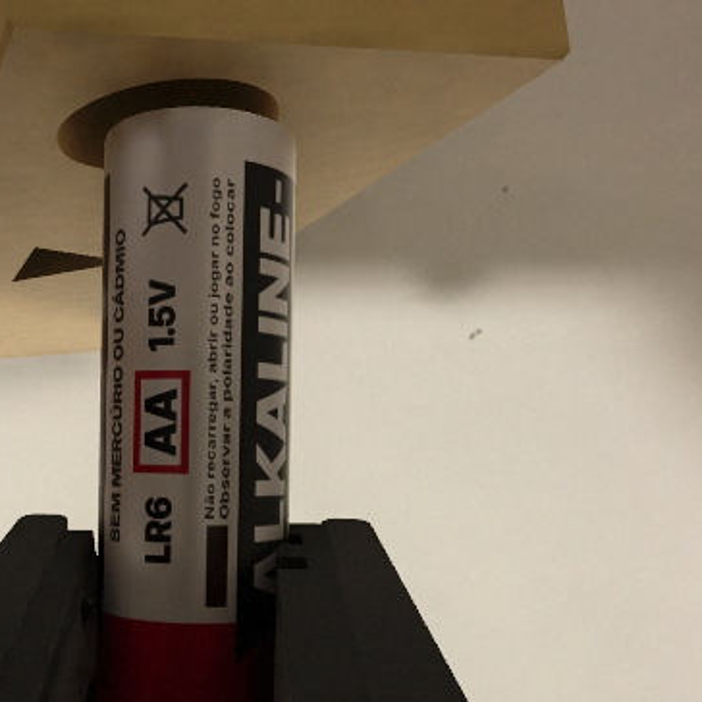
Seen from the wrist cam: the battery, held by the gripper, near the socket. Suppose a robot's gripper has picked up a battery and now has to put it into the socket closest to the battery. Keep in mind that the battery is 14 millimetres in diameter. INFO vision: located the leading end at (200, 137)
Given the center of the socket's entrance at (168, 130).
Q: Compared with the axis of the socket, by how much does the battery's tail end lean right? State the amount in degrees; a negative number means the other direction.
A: -9
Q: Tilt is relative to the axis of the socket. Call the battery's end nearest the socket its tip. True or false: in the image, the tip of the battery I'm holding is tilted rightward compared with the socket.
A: True
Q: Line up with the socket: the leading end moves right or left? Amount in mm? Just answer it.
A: left, 2.4 mm
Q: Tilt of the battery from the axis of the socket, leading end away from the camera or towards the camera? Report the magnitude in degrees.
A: towards, 1°
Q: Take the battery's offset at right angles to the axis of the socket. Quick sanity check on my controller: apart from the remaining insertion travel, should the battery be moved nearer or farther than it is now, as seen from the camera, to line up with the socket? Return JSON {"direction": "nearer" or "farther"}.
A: {"direction": "farther"}
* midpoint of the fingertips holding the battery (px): (193, 613)
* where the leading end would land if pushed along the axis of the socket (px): (194, 94)
